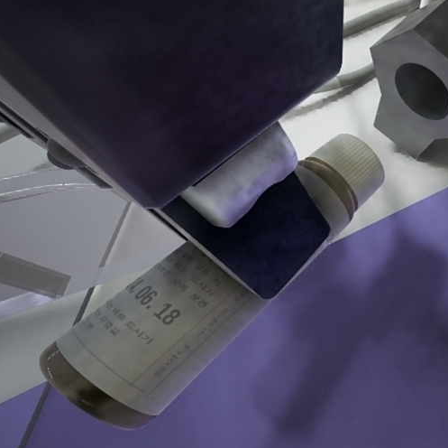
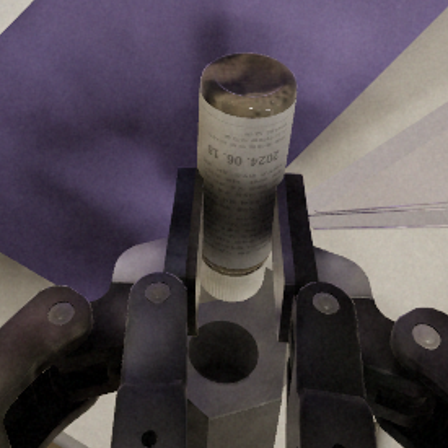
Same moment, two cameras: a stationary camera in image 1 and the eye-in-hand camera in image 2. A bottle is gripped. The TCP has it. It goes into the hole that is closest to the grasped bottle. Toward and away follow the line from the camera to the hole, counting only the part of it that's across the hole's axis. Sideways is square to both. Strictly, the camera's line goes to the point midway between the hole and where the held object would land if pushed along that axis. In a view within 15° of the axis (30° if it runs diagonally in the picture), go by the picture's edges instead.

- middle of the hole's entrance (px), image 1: (422,93)
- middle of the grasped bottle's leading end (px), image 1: (360,160)
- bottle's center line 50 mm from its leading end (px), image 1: (220,281)
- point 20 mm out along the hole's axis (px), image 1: (391,126)
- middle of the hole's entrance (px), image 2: (223,350)
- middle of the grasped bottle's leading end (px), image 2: (230,274)
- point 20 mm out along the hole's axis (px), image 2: (226,311)
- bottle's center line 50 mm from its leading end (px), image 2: (241,159)
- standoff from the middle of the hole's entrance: 36.9 mm
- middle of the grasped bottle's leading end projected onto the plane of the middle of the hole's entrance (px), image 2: (224,349)
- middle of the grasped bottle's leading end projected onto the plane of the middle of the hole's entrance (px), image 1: (421,93)
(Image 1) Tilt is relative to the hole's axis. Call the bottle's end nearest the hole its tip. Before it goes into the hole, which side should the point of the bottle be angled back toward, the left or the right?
It should be angled back toward the left.
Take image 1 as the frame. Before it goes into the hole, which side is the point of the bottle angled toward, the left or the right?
It's angled toward the right.
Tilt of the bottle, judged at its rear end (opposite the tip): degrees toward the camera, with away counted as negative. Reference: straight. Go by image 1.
5°
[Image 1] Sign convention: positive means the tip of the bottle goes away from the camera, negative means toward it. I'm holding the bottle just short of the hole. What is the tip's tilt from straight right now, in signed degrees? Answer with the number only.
5
